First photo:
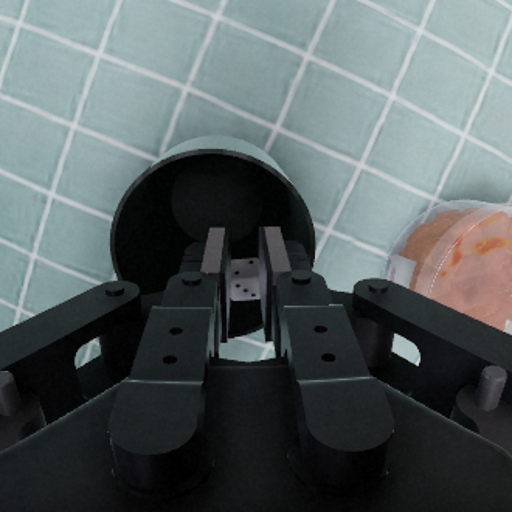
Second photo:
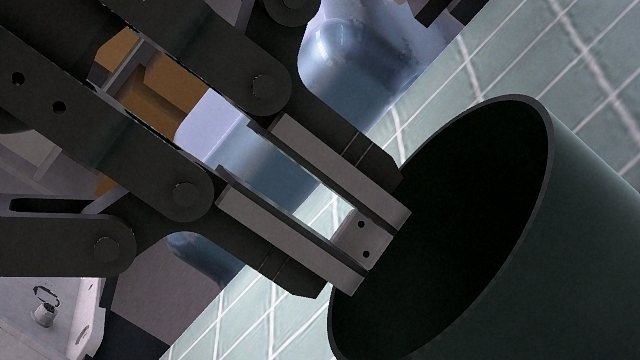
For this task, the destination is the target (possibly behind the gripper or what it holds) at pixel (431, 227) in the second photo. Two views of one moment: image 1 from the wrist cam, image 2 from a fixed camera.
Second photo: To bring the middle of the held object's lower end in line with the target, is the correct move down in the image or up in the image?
Up
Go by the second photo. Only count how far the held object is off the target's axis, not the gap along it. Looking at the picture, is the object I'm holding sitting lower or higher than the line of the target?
lower
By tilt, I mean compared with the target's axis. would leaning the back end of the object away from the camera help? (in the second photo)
no
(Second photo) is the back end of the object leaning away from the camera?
yes
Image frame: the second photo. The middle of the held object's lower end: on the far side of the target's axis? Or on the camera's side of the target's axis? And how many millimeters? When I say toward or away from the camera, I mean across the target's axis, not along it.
5 mm to the far side
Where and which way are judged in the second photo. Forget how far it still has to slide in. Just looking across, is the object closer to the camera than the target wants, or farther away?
farther away
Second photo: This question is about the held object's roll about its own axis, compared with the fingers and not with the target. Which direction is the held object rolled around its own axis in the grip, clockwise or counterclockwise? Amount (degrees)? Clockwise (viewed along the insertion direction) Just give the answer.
4.3° counterclockwise
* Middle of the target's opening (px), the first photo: (212,251)
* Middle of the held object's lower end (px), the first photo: (245,268)
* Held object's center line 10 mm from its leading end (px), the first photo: (245,287)
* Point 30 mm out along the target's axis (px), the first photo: (208,288)
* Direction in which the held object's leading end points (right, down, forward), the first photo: [-0.01, -0.51, 0.86]
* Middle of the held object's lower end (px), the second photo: (380,252)
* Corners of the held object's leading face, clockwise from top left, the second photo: (390,233), (397,233), (369,273), (363,271)
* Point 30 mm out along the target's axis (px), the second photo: (333,156)
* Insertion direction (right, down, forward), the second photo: [0.77, 0.55, 0.33]
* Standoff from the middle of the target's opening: 5 mm
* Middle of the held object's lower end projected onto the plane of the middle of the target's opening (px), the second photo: (394,263)
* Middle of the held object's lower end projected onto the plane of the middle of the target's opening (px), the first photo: (244,263)
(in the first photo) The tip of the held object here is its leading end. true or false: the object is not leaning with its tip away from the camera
true
